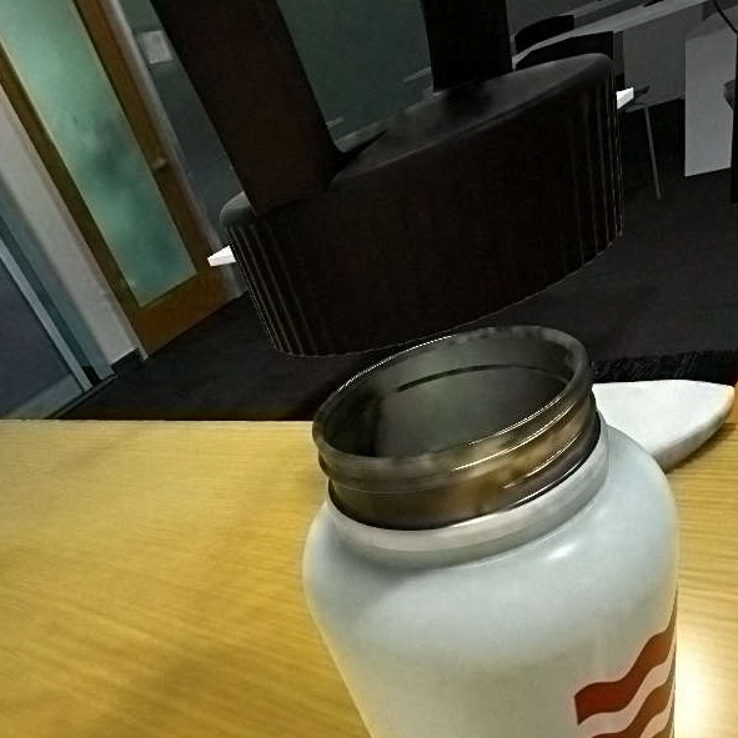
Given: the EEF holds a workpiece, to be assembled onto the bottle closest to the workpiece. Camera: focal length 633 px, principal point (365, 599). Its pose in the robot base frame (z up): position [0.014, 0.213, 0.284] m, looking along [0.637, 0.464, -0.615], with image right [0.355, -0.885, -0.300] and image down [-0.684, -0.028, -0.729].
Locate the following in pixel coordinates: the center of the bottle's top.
(441, 385)
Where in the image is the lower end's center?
(434, 276)
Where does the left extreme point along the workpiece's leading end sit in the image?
(271, 333)
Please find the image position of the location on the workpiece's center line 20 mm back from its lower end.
(404, 155)
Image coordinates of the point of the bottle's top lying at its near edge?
(454, 450)
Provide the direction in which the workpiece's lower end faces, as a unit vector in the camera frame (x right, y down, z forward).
[0.32, 0.73, 0.60]
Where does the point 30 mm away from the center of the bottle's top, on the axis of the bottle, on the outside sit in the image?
(403, 230)
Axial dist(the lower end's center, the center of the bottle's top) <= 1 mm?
no
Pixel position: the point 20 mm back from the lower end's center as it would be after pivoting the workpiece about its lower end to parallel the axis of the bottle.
(407, 154)
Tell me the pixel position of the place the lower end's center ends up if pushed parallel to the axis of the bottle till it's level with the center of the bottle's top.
(456, 377)
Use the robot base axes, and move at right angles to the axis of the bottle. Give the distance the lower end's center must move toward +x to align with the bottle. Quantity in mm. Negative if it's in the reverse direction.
-2.9
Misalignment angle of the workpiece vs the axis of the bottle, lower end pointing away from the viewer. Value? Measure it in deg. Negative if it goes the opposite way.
-1
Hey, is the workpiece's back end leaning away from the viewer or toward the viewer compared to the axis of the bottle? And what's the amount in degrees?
1 degree away
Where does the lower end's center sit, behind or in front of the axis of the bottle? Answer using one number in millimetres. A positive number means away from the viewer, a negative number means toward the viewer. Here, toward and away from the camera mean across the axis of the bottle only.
1.8
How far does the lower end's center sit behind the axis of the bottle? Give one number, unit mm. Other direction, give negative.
1.8
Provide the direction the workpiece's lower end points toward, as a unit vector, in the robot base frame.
[0.00, -0.02, -1.00]
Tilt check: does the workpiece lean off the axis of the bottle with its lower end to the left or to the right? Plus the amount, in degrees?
1 degree right
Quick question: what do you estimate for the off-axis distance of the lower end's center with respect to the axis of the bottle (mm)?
3.9
